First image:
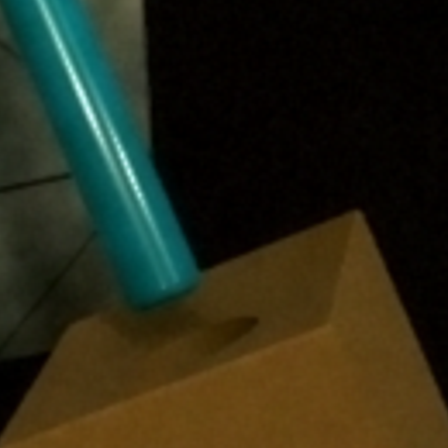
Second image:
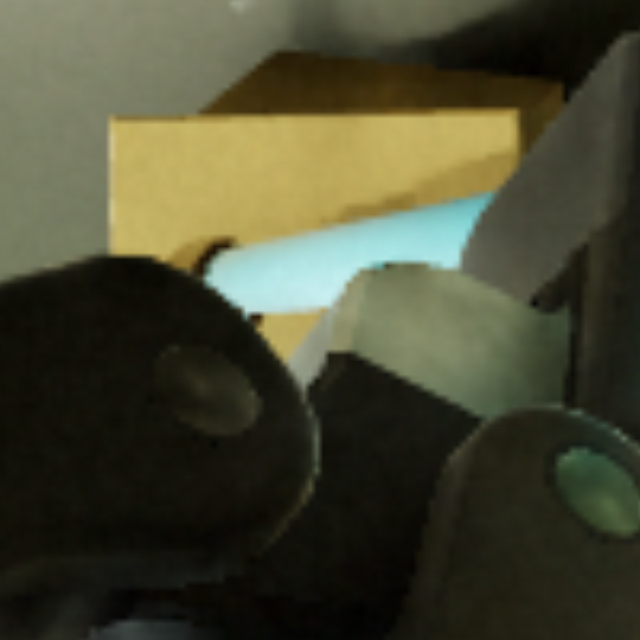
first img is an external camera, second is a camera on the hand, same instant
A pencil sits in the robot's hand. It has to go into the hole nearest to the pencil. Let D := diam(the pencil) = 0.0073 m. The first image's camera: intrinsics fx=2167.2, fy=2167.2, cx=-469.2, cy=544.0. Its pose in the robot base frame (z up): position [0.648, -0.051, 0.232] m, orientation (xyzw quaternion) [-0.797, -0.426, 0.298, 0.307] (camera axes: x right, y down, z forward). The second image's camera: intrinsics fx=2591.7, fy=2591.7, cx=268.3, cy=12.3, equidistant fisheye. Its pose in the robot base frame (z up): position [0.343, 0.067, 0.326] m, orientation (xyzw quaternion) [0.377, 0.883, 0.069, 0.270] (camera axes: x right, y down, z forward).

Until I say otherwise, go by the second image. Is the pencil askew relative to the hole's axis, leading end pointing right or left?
Left
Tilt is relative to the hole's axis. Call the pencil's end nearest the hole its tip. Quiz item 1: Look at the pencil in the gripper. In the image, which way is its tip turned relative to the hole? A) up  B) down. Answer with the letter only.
B
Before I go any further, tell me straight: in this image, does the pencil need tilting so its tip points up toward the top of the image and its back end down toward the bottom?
Yes
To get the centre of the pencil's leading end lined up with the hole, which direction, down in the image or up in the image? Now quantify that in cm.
0.1 cm down
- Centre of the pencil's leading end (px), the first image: (169, 302)
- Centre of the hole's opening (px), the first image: (195, 345)
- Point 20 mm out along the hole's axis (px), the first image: (110, 156)
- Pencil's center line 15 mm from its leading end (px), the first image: (108, 163)
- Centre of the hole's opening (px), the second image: (213, 292)
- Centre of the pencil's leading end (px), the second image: (238, 281)
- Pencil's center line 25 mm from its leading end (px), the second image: (291, 273)
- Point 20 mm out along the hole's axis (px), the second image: (191, 299)
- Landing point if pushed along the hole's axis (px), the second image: (242, 280)
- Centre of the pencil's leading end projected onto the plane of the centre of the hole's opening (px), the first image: (186, 341)
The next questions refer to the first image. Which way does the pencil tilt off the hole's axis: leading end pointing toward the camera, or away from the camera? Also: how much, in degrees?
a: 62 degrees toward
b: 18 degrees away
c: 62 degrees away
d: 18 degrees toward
d
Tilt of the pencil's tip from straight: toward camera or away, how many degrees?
Toward, 18°
